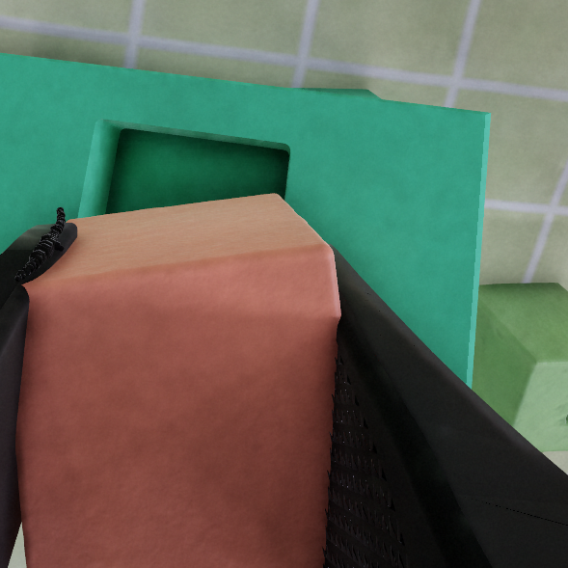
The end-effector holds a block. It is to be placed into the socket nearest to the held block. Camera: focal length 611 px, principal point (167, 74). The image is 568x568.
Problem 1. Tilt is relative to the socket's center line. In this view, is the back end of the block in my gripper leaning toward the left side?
No

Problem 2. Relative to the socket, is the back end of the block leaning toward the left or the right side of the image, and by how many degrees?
Toward the right side, 9 degrees

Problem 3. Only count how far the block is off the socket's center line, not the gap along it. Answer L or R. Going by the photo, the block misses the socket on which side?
R

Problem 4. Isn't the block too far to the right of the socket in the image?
Yes

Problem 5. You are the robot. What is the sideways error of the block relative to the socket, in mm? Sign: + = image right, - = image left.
+3.4 mm

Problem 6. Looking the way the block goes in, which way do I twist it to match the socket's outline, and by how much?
Clockwise, 15°

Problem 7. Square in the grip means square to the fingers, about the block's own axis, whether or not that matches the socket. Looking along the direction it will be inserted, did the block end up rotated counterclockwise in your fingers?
Yes

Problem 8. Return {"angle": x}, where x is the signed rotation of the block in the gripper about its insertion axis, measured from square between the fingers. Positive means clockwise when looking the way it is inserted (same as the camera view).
{"angle": -12}

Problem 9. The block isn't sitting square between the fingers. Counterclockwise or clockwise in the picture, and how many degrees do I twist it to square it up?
Clockwise, 12°

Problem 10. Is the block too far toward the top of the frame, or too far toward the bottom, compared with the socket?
Too far toward the bottom

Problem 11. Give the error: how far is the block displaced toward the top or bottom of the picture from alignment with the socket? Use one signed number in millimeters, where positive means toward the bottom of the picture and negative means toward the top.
+12.0 mm

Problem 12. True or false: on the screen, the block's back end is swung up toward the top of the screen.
False
